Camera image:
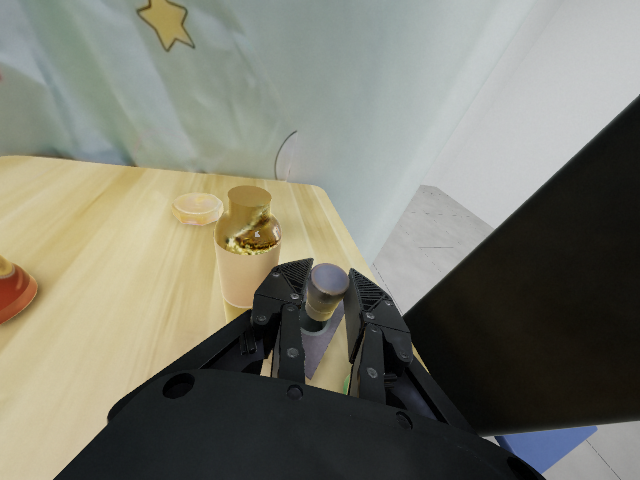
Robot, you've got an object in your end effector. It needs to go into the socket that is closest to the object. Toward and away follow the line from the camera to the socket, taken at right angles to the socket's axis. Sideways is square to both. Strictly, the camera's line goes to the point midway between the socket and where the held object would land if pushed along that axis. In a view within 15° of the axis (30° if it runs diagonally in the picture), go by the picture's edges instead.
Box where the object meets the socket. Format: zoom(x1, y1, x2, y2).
zoom(280, 260, 390, 370)
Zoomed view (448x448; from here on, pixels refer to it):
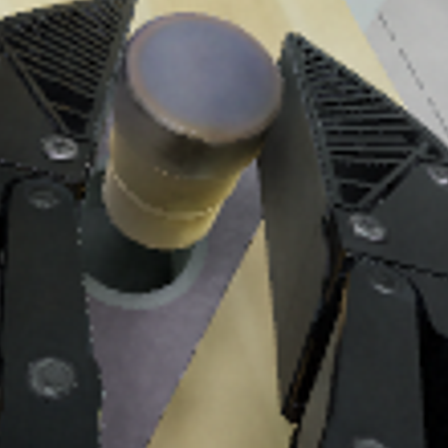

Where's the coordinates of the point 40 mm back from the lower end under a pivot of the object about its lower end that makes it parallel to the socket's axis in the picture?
(207, 93)

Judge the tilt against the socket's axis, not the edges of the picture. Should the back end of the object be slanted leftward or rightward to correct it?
It should be slanted rightward.

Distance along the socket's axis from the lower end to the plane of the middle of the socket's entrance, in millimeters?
16.7 mm

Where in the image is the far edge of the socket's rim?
(155, 173)

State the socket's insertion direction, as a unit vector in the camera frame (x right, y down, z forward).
[-0.24, 0.73, 0.63]

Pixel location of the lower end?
(159, 195)

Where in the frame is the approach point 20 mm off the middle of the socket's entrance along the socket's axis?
(149, 183)

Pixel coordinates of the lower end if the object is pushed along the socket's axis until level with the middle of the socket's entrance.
(143, 230)

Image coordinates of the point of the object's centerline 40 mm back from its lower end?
(197, 85)

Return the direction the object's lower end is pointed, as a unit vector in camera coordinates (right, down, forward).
[-0.19, 0.77, 0.61]

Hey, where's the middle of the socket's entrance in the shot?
(130, 226)

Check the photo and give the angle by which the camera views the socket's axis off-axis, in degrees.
30°
